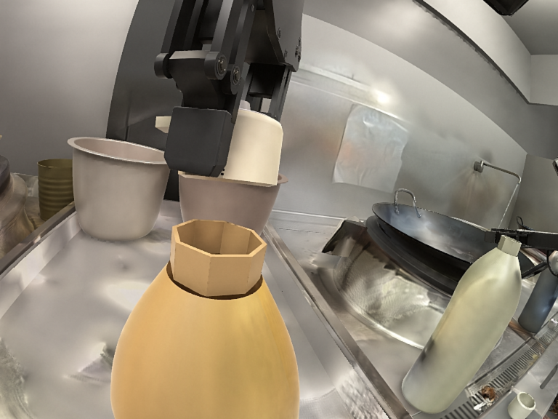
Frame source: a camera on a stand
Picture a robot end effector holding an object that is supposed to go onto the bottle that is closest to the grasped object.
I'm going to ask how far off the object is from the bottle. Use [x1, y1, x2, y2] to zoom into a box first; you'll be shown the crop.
[90, 60, 340, 310]
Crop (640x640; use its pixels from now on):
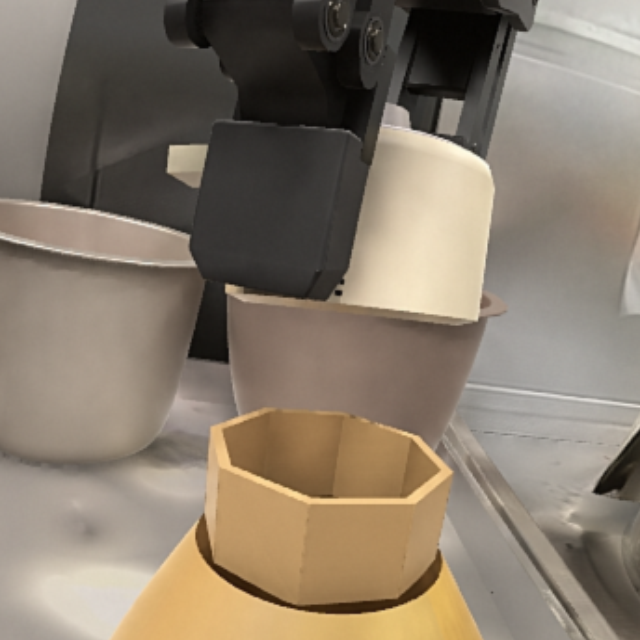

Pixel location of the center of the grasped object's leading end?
[350, 314]

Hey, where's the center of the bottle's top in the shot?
[329, 450]

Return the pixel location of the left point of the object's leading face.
[225, 299]

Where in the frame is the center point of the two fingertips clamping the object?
[337, 301]

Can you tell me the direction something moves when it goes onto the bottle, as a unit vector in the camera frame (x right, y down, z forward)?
[-0.21, 0.95, 0.24]

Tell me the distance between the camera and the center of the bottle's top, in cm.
8.6 cm

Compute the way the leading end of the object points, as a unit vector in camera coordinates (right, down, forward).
[-0.13, 0.99, 0.08]

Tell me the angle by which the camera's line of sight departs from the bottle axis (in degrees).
68°

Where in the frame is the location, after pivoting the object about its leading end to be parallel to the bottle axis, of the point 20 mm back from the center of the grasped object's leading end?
[375, 177]

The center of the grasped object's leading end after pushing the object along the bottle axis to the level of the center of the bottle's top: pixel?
[335, 406]

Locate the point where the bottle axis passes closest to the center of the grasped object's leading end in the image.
[346, 340]

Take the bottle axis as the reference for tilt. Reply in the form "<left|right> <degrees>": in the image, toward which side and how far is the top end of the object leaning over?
left 2

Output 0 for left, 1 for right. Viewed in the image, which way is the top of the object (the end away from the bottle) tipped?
0

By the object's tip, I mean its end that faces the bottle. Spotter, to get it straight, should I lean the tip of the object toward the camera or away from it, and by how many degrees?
Away from the camera, 10°

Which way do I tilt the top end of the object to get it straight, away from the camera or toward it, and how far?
Toward the camera, 10 degrees

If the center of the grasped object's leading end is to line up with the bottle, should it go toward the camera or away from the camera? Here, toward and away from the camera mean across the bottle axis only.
toward

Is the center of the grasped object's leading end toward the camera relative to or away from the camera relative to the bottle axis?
away
